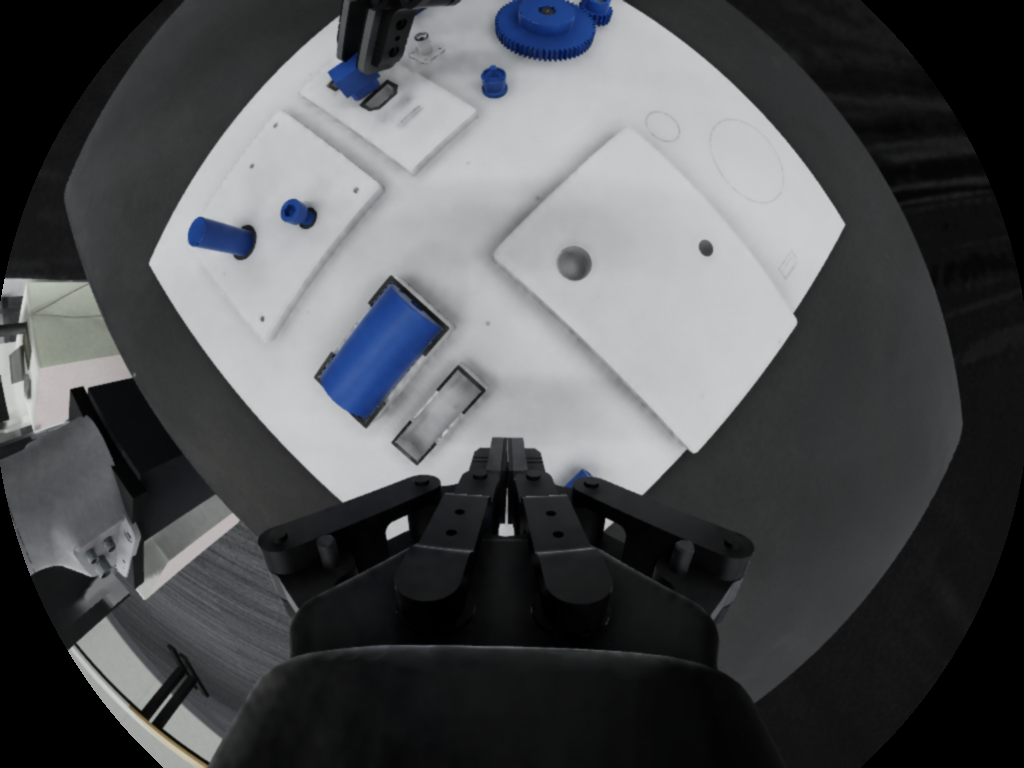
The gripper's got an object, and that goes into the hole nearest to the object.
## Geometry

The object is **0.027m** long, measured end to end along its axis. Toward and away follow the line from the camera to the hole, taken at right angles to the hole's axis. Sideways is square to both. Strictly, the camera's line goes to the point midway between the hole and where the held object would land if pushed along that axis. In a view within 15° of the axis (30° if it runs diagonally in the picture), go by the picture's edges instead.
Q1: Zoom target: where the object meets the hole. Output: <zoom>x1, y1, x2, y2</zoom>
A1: <zoom>310, 40, 410, 140</zoom>
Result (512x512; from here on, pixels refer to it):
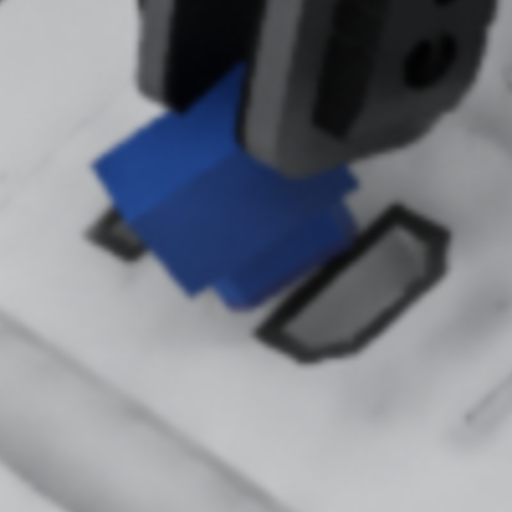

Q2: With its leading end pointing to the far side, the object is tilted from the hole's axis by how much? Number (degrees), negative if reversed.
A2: 2

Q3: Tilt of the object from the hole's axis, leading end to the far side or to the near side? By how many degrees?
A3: far side, 2 degrees

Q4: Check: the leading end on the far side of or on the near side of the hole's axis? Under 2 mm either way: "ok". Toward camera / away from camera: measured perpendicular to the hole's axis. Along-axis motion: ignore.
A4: far side

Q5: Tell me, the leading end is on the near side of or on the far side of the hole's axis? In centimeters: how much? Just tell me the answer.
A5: far side, 0.35 cm

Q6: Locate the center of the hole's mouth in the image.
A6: [361, 289]

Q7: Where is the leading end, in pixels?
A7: [288, 259]

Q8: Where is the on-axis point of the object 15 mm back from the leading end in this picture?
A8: [238, 190]

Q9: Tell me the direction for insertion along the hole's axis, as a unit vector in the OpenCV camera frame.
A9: [0.00, -0.16, 0.99]

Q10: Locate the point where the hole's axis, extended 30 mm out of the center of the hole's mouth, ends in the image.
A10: [270, 140]

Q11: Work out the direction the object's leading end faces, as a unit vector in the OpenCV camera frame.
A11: [0.01, -0.20, 0.98]

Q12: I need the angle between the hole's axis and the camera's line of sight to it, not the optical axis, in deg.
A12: 42 degrees

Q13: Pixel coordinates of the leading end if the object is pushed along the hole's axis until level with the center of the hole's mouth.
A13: [311, 295]

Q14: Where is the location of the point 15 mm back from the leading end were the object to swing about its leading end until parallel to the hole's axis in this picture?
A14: [240, 186]
